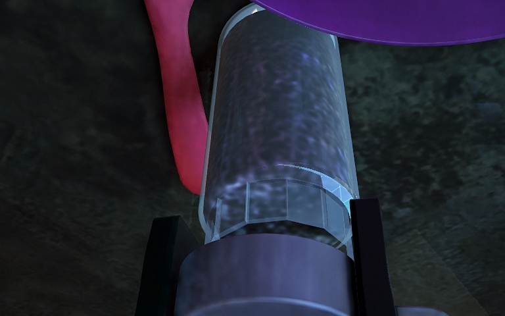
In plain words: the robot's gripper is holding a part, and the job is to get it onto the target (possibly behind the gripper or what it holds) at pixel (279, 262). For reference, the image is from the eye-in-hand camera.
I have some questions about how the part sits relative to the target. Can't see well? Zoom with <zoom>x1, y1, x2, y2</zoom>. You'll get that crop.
<zoom>160, 36, 440, 316</zoom>
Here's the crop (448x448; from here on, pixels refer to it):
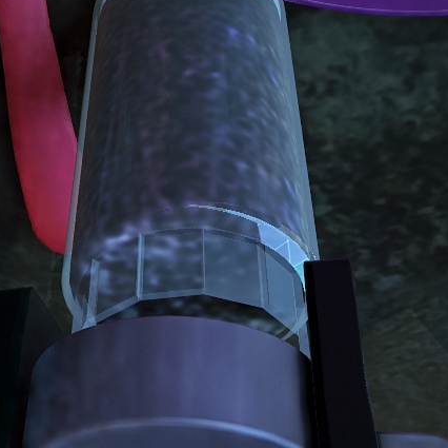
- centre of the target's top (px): x=191, y=362
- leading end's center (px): x=175, y=389
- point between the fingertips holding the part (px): x=176, y=297
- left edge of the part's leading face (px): x=33, y=385
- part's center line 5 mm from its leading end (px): x=175, y=420
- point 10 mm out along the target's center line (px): x=191, y=422
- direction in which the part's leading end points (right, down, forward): [0.04, -0.78, 0.62]
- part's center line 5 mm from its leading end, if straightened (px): x=175, y=419
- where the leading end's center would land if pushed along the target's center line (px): x=176, y=361
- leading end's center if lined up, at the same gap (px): x=191, y=390

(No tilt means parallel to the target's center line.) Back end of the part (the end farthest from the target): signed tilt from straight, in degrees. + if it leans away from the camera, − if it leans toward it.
5°

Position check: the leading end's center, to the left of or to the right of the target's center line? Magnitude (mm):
left, 2.3 mm

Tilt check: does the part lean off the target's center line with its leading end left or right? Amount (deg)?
right, 1°

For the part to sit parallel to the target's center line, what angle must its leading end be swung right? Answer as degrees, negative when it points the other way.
-1
